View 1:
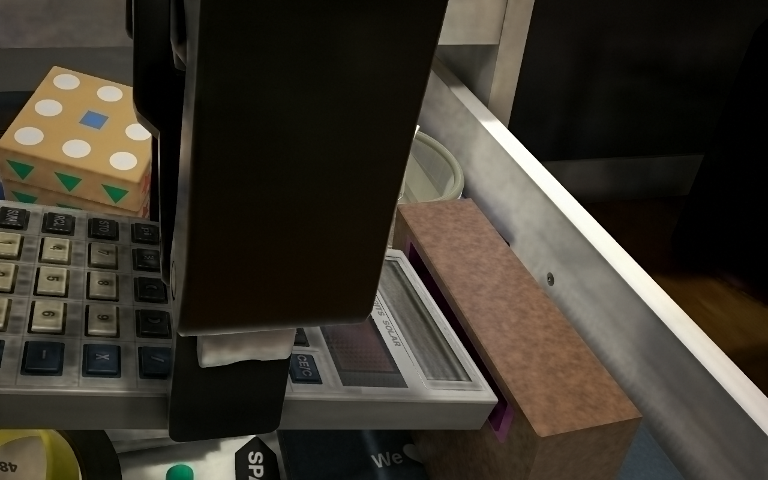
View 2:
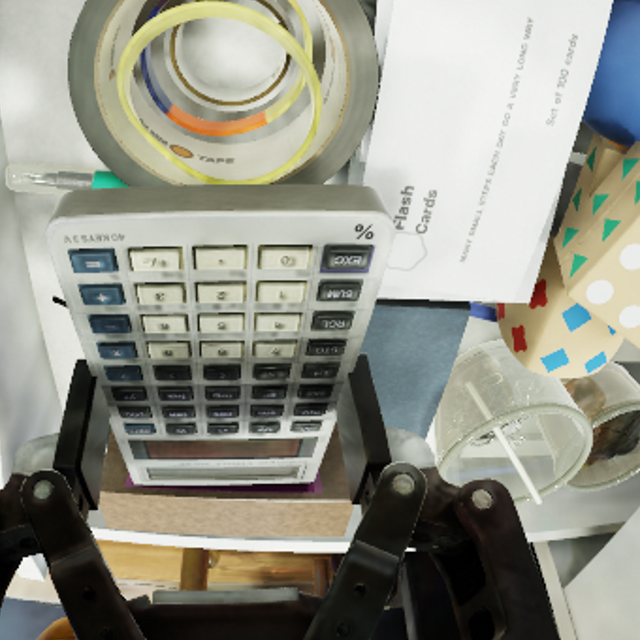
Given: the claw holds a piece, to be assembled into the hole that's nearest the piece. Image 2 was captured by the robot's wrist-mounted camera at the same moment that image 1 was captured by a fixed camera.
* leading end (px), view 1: (437, 329)
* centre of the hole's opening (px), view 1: (449, 327)
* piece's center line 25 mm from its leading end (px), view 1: (358, 324)
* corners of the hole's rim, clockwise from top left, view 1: (410, 241), (507, 402), (498, 436), (406, 271)
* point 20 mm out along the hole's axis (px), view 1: (383, 336)
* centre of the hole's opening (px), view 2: (224, 478)
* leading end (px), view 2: (223, 472)
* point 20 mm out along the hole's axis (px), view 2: (224, 446)
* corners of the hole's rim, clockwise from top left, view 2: (138, 461), (312, 467), (314, 492), (133, 486)
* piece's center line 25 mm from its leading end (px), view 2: (223, 444)
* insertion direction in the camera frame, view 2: [0.01, 0.79, 0.61]
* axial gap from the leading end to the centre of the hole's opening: 4 mm
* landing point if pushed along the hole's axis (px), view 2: (223, 477)
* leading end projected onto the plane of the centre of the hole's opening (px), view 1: (449, 328)

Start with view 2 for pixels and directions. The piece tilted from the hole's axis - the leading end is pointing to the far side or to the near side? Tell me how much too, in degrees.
14.6° to the far side

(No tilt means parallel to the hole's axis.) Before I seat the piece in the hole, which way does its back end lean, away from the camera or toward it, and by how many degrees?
Toward the camera, by 14.6 degrees.

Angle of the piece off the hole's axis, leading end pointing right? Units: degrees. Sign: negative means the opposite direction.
+0.4

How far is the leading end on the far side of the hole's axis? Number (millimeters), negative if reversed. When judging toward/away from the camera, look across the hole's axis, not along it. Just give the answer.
0

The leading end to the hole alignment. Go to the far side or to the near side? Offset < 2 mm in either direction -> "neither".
neither

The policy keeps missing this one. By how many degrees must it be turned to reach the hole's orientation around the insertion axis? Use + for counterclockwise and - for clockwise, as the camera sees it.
-3.0°
